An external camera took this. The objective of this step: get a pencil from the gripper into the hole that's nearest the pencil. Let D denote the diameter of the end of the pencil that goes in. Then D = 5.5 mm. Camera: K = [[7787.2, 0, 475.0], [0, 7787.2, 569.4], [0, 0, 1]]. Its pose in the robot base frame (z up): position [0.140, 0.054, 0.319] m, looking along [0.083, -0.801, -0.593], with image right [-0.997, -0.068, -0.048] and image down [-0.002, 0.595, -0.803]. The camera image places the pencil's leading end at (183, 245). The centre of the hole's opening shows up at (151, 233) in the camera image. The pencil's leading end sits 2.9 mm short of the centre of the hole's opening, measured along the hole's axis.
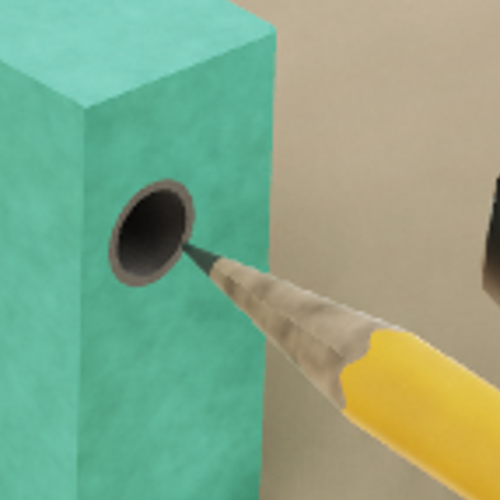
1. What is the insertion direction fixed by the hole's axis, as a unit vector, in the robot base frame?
[0.74, -0.67, 0.00]

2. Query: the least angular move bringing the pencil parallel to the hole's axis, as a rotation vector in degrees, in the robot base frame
[2, 2, 2]

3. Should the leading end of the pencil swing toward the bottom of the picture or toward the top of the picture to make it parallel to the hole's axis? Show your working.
Leading end at (183, 245)
30 mm back along its center line: (483, 445)
If it were straight, that would be at (495, 418)
The difference has a component of 29.5 px toward the bottom of the picture
At about 15.43 px/mm, that's 29.5 / 15.43 = 1.9 mm
Its rear end leans asin(1.9 / 30) = 4° that way, so its leading end points toward the top of the picture
So: Down

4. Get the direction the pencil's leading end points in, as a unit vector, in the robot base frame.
[0.72, -0.69, 0.05]

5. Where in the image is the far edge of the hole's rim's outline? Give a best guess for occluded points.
(178, 248)

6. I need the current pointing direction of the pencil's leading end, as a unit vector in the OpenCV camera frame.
[-0.67, -0.46, 0.58]

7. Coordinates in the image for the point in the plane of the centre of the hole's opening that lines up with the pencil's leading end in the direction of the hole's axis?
(153, 229)
